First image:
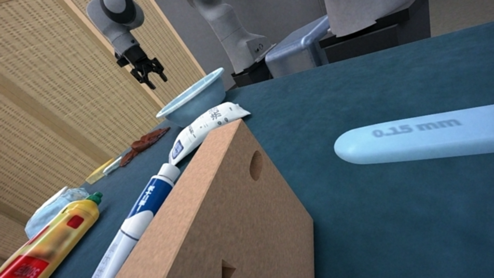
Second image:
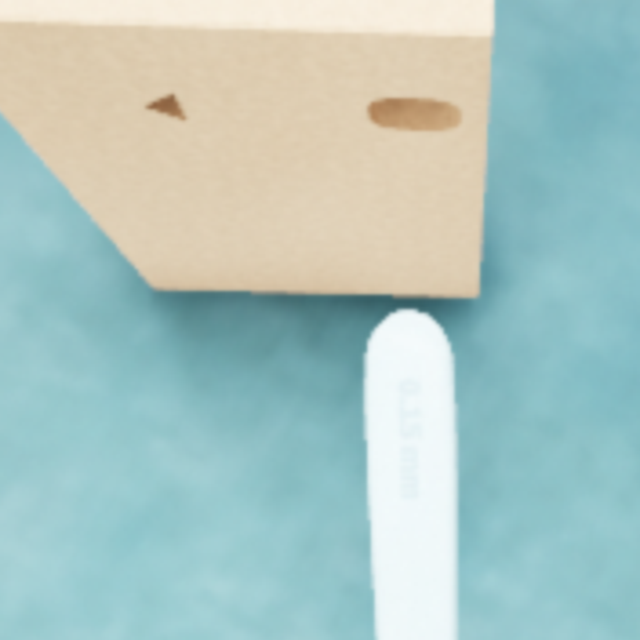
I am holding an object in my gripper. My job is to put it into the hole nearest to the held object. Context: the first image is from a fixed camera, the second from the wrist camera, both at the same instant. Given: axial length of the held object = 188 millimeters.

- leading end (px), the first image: (334, 148)
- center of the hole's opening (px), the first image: (256, 165)
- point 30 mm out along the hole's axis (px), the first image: (324, 149)
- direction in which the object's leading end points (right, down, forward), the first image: [-0.89, 0.15, 0.43]
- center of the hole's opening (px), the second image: (414, 114)
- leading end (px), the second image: (409, 310)
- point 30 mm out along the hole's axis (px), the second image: (411, 290)
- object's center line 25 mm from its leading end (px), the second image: (409, 461)
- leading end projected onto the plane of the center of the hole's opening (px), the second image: (412, 116)
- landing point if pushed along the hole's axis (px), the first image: (256, 166)
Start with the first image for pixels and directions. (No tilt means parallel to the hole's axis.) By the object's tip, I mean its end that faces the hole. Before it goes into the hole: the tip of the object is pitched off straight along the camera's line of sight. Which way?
Toward the lens
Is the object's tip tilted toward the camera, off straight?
Yes.
